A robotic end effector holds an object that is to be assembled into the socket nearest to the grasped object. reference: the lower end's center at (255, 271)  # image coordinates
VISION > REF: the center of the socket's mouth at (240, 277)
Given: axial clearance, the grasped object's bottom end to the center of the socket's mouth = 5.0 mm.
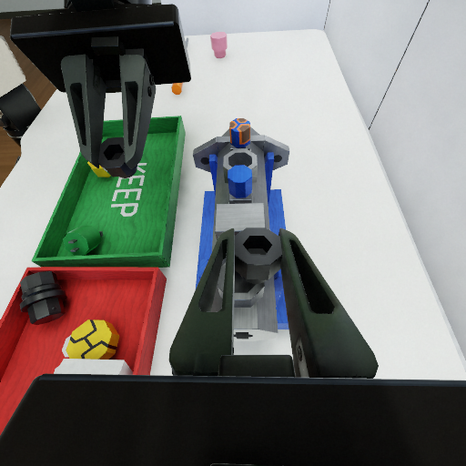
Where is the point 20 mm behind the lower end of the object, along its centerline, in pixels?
(257, 246)
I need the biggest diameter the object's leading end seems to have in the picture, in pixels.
31 px
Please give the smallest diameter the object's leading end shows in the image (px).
25 px
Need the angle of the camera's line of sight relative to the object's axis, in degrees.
38°
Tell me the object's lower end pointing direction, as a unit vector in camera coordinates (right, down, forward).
[0.00, 0.72, 0.69]
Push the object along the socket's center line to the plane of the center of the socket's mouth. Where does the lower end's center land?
(254, 274)
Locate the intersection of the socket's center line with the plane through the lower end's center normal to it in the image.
(240, 273)
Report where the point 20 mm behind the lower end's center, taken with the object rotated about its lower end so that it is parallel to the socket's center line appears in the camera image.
(256, 254)
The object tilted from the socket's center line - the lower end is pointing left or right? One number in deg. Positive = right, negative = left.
-2
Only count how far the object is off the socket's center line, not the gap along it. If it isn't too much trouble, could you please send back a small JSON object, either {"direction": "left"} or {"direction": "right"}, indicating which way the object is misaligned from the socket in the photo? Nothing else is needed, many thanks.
{"direction": "right"}
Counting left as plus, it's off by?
-7.9 mm
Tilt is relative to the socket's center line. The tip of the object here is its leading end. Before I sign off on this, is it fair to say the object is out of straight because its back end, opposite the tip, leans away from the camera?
Yes
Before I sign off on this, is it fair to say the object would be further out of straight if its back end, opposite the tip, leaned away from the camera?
Yes
